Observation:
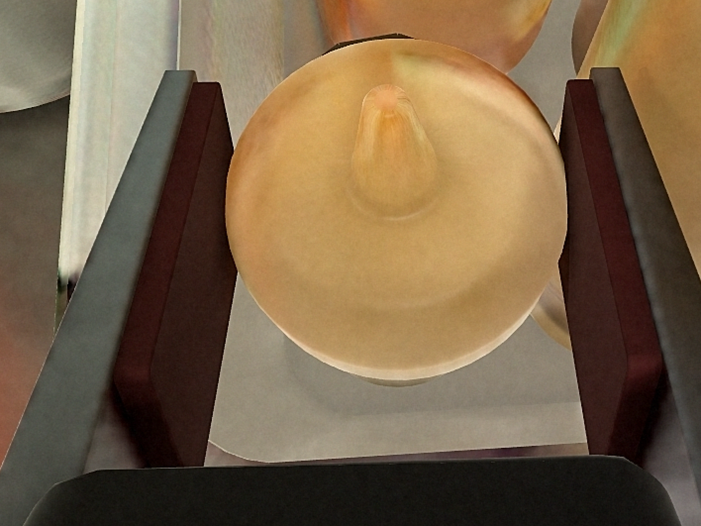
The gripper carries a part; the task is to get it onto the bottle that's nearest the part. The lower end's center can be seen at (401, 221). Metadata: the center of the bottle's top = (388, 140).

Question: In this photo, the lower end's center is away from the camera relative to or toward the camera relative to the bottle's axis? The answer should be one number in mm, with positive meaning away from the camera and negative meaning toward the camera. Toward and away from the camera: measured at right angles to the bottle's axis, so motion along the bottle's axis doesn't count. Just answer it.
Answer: -16

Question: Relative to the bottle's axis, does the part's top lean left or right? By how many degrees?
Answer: Left, 1 deg

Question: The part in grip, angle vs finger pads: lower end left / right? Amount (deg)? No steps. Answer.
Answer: Right, 1 deg

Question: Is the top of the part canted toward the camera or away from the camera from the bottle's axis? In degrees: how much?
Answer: Away, 1 deg

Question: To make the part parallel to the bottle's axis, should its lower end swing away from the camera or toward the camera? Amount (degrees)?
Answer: Away, 1 deg

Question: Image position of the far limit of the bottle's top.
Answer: (381, 33)

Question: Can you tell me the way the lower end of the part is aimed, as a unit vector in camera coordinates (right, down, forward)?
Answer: [-0.03, 0.31, 0.95]

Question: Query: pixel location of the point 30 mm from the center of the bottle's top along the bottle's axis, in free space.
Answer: (381, 55)

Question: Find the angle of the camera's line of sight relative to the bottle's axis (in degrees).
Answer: 20 deg

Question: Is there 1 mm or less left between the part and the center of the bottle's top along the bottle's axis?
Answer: No

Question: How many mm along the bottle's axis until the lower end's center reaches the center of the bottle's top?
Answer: 12 mm

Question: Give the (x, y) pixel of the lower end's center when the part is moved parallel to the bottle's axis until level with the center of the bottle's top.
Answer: (402, 242)
